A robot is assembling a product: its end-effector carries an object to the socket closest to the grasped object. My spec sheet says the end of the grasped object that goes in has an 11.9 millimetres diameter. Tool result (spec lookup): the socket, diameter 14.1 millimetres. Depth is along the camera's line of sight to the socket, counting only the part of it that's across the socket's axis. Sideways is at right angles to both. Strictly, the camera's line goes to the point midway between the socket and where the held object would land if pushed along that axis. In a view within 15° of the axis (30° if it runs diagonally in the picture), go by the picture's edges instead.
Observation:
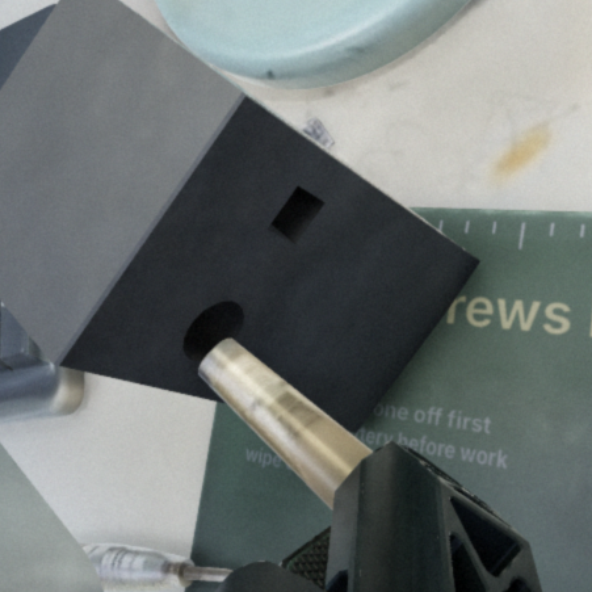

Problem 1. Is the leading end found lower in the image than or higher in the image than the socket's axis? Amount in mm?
lower, 3 mm

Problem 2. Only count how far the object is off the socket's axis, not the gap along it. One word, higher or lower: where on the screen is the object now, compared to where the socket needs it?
lower

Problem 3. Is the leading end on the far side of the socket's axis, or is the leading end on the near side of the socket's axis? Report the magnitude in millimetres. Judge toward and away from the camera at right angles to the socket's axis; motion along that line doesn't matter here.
near side, 5 mm

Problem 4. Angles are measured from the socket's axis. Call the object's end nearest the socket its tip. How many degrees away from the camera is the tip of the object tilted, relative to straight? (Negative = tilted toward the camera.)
-18°

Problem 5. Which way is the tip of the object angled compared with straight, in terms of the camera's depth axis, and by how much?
Toward the camera, 18°

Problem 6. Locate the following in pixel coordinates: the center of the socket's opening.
(214, 331)

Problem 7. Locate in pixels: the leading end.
(214, 355)

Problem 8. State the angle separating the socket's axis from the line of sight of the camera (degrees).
54 degrees

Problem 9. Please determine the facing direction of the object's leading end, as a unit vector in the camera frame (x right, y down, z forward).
[-0.74, -0.63, 0.23]

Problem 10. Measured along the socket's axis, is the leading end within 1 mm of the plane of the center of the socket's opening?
no

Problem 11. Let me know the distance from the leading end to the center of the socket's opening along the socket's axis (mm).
8 mm

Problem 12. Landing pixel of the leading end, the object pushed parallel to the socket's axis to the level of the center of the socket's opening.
(191, 332)

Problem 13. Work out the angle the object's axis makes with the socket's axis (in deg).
19 degrees
